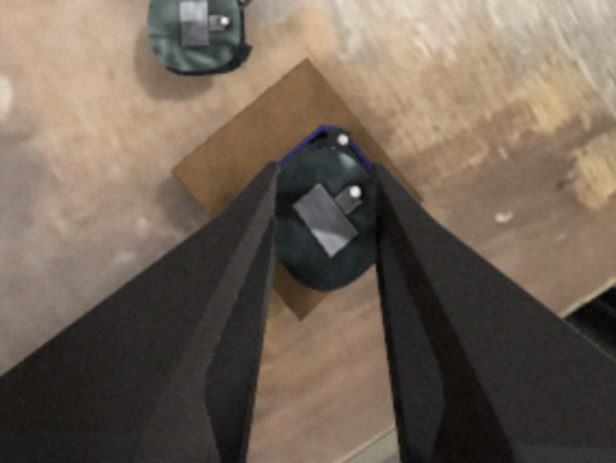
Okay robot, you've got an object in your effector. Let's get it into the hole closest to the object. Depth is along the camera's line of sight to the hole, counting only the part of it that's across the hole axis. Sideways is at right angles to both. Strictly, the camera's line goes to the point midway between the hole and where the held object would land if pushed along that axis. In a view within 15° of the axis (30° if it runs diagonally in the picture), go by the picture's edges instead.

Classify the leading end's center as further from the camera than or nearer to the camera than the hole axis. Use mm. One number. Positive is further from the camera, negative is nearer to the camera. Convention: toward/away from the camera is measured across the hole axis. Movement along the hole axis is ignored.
-2.6
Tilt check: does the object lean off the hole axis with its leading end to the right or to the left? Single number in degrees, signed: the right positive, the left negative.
6
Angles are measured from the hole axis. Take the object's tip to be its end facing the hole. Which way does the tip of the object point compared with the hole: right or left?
Right
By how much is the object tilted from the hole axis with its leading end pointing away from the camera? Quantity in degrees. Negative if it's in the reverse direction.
10
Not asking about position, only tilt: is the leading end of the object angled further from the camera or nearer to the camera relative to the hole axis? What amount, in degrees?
Further, 10°
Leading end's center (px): [329, 199]
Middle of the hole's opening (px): [323, 196]
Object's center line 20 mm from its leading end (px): [330, 213]
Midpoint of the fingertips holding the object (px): [325, 177]
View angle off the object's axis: 11°
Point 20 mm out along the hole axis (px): [334, 215]
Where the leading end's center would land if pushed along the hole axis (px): [323, 188]
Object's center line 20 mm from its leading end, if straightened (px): [342, 220]
